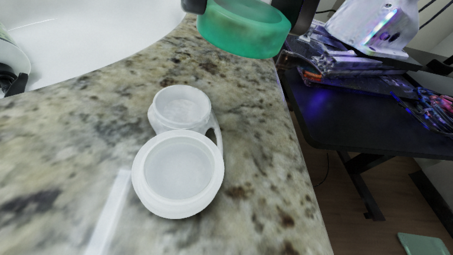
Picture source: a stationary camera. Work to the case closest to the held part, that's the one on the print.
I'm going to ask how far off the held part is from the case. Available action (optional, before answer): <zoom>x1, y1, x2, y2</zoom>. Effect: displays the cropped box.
<zoom>70, 0, 300, 230</zoom>
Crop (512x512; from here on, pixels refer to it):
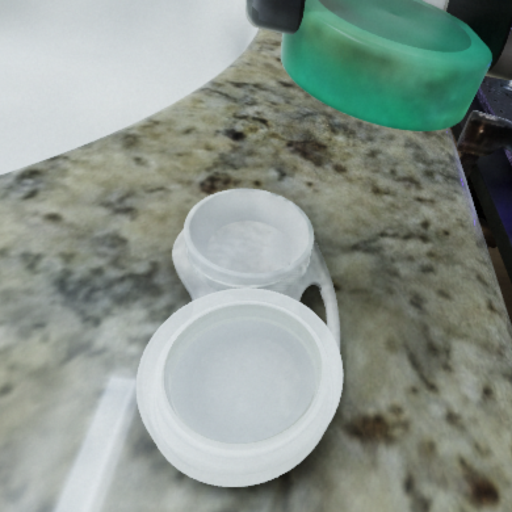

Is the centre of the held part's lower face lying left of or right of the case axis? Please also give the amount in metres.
Right, 0.0181 m

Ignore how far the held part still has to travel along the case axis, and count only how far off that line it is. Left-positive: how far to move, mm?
18.1 mm

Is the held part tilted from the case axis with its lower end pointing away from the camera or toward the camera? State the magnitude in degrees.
Toward, 1°

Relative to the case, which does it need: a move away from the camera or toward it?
toward
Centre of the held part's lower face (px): x=376, y=79
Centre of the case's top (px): x=251, y=228
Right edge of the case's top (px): x=314, y=239
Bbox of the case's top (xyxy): [183, 187, 314, 277]
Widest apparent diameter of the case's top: 131 px
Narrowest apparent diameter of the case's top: 89 px
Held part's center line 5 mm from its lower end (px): x=386, y=45
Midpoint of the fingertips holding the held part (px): x=378, y=50
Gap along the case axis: 0.0330 m
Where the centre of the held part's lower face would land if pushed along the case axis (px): x=336, y=227
